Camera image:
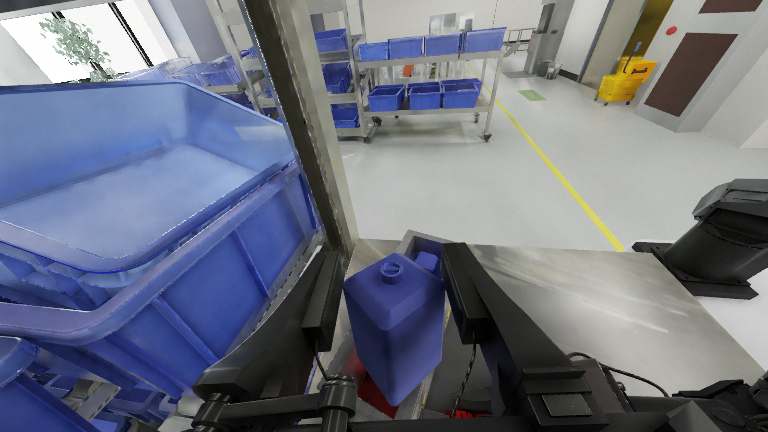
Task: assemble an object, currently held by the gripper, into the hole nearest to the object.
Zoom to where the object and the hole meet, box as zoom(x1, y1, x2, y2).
zoom(290, 202, 520, 432)
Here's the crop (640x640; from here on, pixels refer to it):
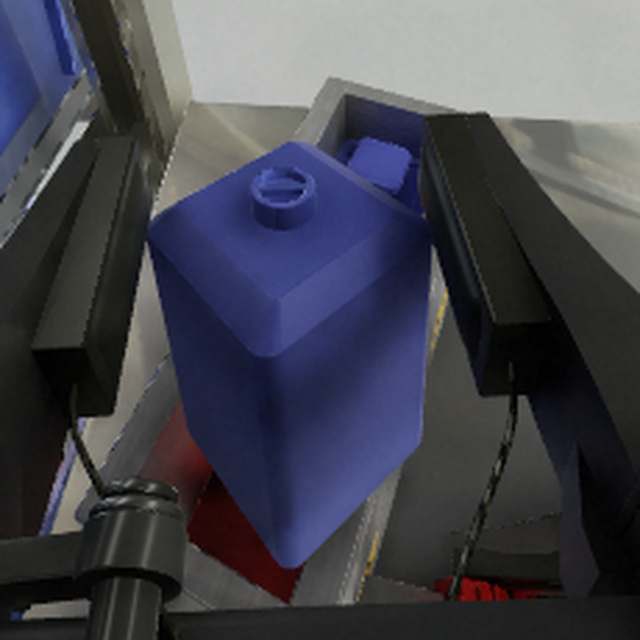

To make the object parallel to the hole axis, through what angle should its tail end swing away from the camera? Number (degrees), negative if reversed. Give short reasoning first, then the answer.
If it were straight, the object would be seen about 18° from end-on
It's seen about 31° from end-on
Its tail end leans 31 - 18 = 13° away from the camera, so its bottom points towards the camera
Answer: -13

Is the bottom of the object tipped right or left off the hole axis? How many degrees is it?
3° left

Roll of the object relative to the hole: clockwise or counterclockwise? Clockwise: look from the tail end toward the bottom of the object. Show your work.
Across its bottom, its midline runs from (228, 492) to (364, 375)
Matched to the hole, that would run from (260, 521) to (334, 356)
So it's rolled about 25° clockwise
Answer: Clockwise

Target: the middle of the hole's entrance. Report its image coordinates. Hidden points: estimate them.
(247, 447)

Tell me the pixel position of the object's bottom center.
(301, 430)

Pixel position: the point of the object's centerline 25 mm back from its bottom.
(296, 364)

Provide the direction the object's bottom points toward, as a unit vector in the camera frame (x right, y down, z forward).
[0.08, 0.89, 0.45]

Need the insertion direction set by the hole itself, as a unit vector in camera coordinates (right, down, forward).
[0.08, 0.77, 0.64]

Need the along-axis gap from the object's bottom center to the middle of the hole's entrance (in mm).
9.6

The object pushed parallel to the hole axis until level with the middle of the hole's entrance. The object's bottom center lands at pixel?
(303, 443)

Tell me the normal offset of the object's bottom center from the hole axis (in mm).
14.5
